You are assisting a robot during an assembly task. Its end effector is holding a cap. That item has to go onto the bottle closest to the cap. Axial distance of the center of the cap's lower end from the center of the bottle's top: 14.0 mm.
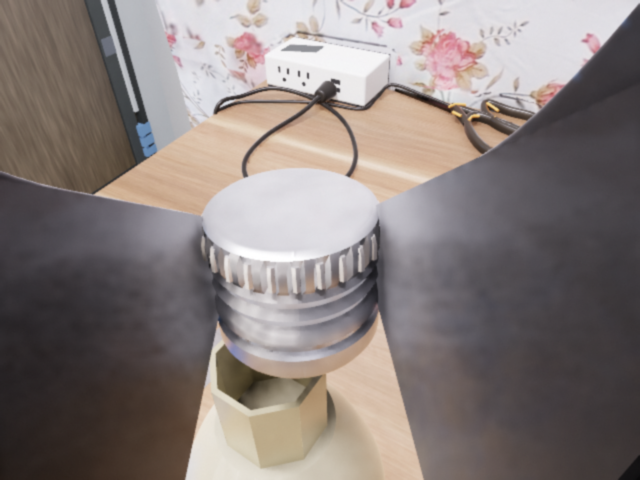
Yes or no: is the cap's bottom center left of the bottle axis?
no
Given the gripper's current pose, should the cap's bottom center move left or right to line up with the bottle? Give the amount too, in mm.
left, 8.4 mm
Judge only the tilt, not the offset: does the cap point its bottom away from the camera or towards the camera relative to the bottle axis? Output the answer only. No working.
towards
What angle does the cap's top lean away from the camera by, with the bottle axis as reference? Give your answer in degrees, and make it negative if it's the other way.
7
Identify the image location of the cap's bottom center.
(299, 320)
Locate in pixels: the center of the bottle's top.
(266, 361)
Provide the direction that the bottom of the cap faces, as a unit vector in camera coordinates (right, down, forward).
[0.04, 0.83, 0.56]
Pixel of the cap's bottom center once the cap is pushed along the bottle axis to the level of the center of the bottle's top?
(302, 358)
